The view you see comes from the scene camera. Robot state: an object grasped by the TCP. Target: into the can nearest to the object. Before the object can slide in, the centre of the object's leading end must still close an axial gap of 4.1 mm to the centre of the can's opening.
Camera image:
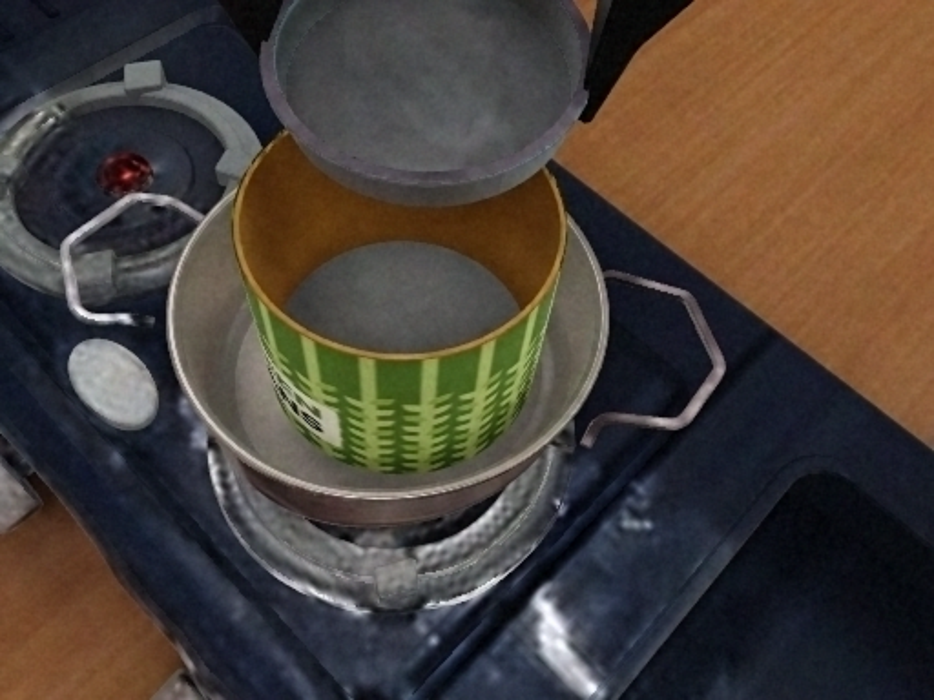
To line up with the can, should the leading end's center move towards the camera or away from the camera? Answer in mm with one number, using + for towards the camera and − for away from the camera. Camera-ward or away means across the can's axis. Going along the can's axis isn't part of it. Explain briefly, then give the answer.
Leading end at (429, 89), can at (401, 215)
Gap along the axis ≈ 4.1 mm
Pushed straight in, it lands at (428, 105)
Its miss has a component of 111.3 px away from the camera
Scale that way ≈ 3.85 px/mm
Offset = 111.3 / 3.85 = 28.9 mm
So: 28.9

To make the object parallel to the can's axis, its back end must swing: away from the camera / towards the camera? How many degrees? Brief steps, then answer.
If it were straight, the object would be seen about 46° from end-on
It's seen about 44° from end-on
Its back end leans 46 - 44 = 2° towards the camera, so its leading end points away from the camera
So: Away, 2°

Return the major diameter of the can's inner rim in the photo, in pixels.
322 px

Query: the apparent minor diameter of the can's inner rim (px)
252 px

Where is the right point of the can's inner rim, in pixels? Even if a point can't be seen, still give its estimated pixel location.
(561, 221)

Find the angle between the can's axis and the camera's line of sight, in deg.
39°

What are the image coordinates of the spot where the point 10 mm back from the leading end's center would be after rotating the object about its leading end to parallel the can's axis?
(431, 50)

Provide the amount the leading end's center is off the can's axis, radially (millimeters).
29.3 mm
